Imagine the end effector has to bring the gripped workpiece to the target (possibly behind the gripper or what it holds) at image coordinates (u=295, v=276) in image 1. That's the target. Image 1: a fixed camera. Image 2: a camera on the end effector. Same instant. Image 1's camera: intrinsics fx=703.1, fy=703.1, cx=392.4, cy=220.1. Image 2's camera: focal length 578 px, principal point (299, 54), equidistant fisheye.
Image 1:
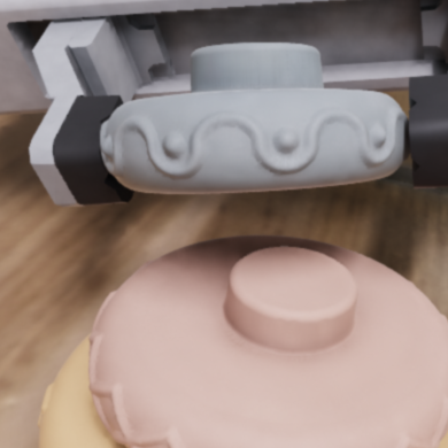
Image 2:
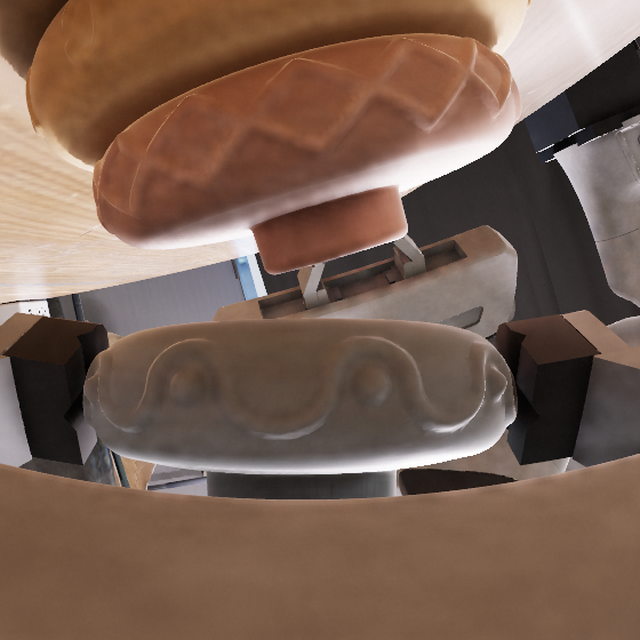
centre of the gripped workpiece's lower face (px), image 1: (264, 182)
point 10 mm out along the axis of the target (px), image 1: (302, 233)
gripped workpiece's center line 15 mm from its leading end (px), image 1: (259, 108)
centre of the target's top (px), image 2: (339, 256)
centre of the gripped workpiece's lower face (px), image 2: (300, 355)
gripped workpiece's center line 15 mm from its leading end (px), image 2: (301, 452)
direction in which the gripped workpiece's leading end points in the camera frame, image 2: [-0.01, -0.77, 0.64]
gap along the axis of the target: 13.0 mm
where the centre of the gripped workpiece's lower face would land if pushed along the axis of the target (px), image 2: (276, 275)
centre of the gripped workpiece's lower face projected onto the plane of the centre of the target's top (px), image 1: (257, 235)

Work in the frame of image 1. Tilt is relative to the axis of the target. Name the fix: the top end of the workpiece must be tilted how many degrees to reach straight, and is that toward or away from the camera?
21 degrees toward the camera

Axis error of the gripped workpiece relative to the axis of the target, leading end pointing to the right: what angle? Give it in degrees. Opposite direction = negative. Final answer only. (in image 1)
12

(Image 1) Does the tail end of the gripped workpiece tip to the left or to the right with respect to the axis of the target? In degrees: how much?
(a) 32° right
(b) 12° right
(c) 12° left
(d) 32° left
c

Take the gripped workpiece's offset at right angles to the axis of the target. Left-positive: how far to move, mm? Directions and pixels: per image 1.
-8.9 mm

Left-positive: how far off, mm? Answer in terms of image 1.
8.9 mm

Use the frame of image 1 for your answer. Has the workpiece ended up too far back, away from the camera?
Yes

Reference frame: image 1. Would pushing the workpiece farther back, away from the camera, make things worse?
Yes

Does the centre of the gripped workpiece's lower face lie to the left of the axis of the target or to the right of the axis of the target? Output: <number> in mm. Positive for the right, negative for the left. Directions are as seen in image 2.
-10.5

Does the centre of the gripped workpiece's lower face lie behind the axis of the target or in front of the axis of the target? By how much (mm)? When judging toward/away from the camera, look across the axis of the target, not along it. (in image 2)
in front, 12.9 mm

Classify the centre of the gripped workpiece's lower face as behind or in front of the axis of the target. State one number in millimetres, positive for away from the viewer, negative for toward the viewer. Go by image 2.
-12.9
